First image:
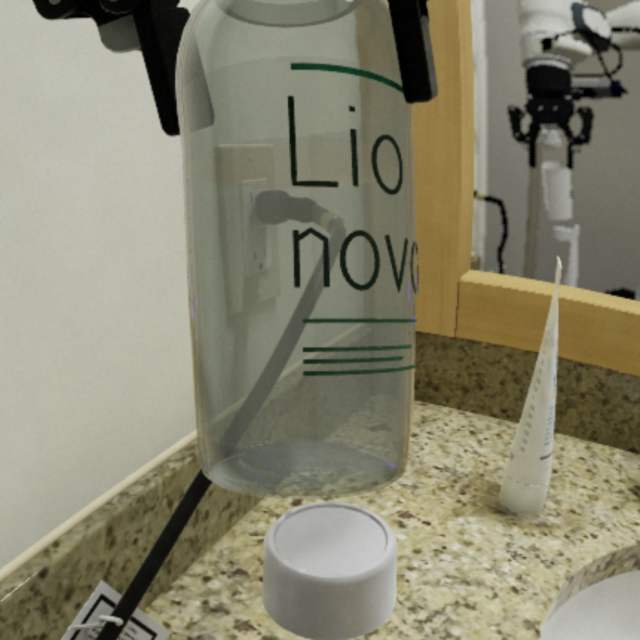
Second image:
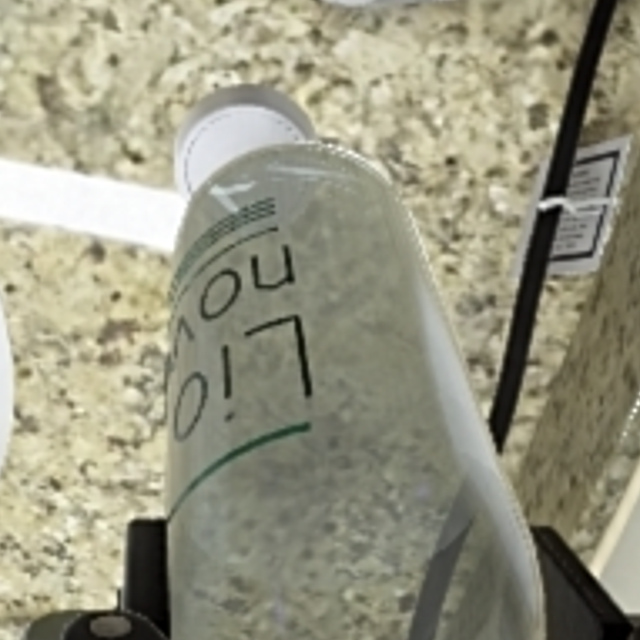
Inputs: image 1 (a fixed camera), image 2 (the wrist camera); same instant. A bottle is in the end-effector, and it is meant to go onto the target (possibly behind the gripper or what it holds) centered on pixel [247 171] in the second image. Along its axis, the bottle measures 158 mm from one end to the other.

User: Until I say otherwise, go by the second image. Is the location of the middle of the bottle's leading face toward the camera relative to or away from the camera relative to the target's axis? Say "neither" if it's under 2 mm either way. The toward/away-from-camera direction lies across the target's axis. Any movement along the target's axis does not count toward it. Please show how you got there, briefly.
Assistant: The second image: leading end at (294, 243), target at (247, 171)
The first image: leading end at (303, 469), target at (330, 535)
Let g be the gap along the axis, d the offset away from the second image's camera, and s the offset to the right in the second image
s ≈ 9.7 mm
In the second image it looks 16.7 mm out along the axis: 0.23 g + 0.97 d - 0.08 s = 16.7
In the first image it looks 17.7 mm out along the axis: 0.8 g + 0.6 d + 0.08 s = 17.7
Solving: g = 9.3 mm, d = 15.8 mm
Answer: Away
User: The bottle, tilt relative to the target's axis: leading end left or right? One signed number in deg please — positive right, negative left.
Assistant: -2
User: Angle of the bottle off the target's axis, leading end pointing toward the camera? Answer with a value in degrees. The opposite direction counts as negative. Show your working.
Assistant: If it were straight, the bottle would be seen about 17° from end-on
It's seen about 32° from end-on
Its rear end leans 32 - 17 = 15° away from the camera, so its leading end points toward the camera
Answer: 15
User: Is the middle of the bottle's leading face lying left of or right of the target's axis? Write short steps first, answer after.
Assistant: Leading end at (294, 243), target at (247, 171)
Gap along the axis ≈ 9.4 mm
Pushed straight on, it lands at (292, 232)
Its miss has a component of 41.0 px right
Scale that way ≈ 4.22 px/mm
Offset = 41.0 / 4.22 = 9.7 mm
Answer: Right
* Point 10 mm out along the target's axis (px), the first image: (331, 503)
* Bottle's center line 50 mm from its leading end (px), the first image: (301, 280)
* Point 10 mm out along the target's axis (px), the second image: (247, 181)
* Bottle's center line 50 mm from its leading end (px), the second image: (317, 379)
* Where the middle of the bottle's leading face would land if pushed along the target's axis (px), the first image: (304, 498)
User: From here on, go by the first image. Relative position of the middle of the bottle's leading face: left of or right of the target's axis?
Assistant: Left
